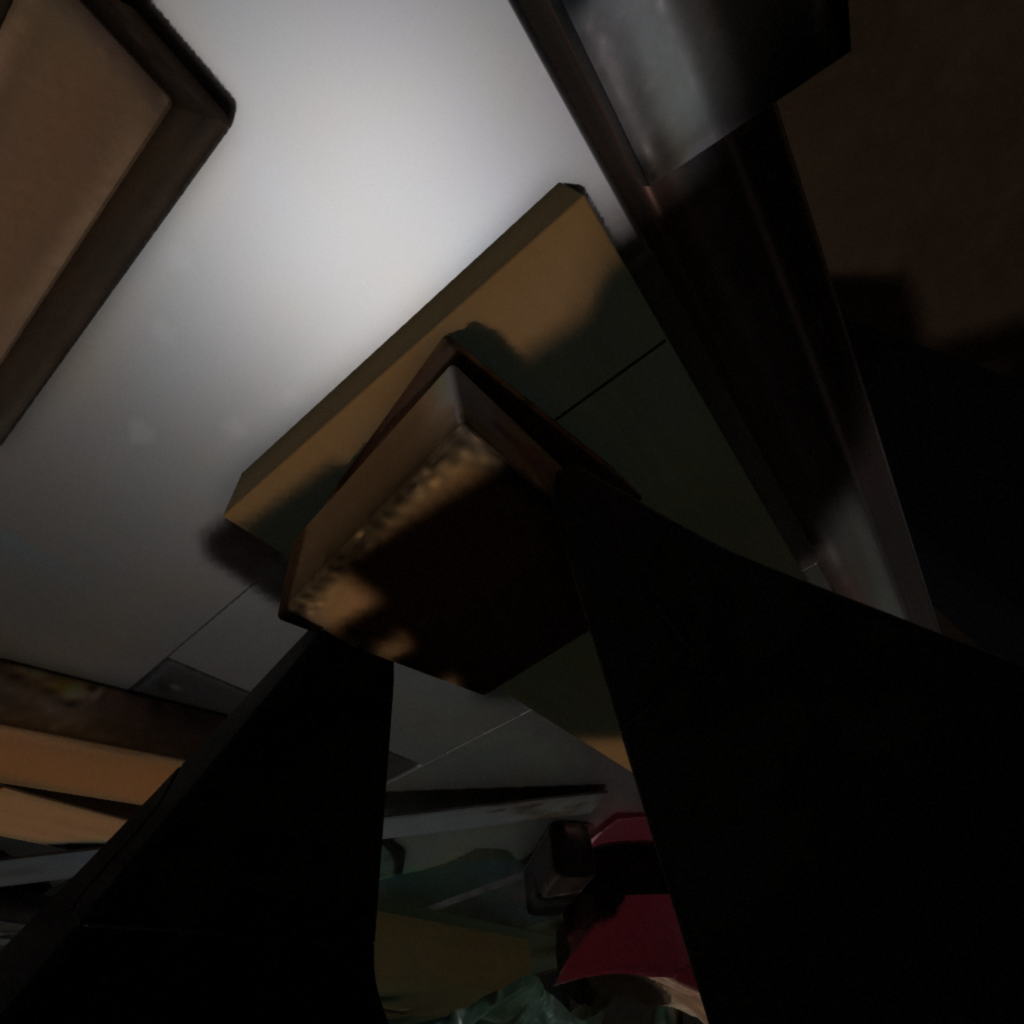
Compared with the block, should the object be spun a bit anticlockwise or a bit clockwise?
anticlockwise

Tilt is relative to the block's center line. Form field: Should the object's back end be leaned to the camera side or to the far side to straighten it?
The back end should be leaned 2° to the camera side.

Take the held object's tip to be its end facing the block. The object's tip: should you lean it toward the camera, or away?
away

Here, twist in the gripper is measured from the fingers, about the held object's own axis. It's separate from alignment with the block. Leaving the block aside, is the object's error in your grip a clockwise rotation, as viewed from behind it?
No

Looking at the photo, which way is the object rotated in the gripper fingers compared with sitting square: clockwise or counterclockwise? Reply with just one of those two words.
counterclockwise

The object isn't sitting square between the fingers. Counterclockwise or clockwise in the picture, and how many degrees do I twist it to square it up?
Clockwise, 10°

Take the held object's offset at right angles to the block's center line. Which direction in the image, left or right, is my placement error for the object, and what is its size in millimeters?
Left, 4.0 mm

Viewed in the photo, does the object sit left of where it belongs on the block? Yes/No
Yes
